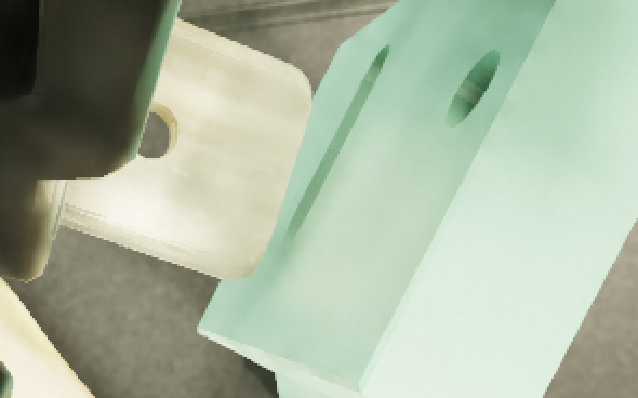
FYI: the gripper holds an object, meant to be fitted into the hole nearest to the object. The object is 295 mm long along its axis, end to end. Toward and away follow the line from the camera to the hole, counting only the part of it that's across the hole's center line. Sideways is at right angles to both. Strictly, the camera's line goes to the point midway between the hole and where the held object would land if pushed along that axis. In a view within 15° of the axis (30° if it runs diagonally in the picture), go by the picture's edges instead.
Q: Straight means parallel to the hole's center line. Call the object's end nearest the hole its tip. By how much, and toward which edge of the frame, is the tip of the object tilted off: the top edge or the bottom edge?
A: 8° toward the top edge
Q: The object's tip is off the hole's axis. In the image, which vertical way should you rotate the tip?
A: Down
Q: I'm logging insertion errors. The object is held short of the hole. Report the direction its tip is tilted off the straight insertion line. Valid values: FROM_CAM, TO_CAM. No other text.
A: FROM_CAM
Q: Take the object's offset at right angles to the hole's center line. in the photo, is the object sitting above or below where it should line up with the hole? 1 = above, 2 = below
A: 2
